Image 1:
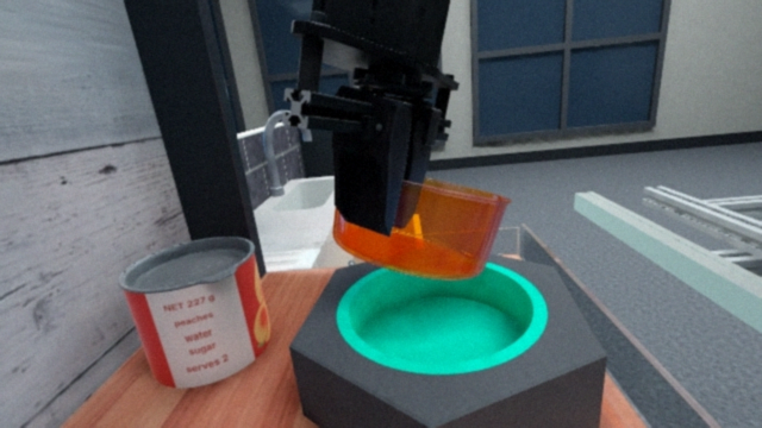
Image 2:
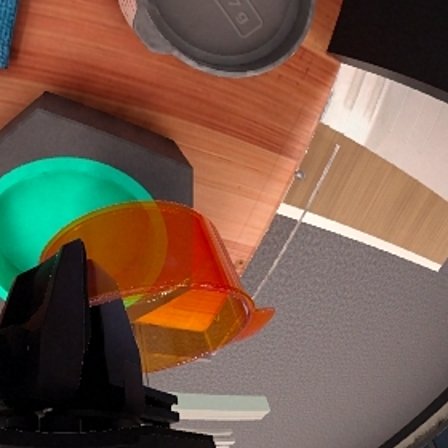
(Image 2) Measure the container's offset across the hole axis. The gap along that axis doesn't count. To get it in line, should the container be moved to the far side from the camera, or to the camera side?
To the far side from the camera, 4.4 mm.

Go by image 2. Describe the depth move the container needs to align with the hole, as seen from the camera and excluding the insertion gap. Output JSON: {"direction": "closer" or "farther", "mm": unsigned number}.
{"direction": "farther", "mm": 4.4}

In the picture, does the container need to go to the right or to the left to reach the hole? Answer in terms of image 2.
It needs to go to the left.

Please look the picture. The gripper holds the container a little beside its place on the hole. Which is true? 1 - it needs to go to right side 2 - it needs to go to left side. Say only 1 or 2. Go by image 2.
2

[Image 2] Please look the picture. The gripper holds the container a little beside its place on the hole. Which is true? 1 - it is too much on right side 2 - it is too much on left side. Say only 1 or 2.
1

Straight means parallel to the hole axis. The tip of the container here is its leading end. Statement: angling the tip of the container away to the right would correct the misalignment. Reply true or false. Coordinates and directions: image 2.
true

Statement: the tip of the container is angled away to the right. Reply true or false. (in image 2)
false

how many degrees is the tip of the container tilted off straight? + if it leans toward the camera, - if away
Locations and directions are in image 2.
+19°

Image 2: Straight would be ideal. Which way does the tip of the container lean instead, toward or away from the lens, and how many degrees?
Toward the lens, 19°

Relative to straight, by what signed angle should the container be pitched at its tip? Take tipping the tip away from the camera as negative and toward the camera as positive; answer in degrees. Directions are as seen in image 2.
-19°
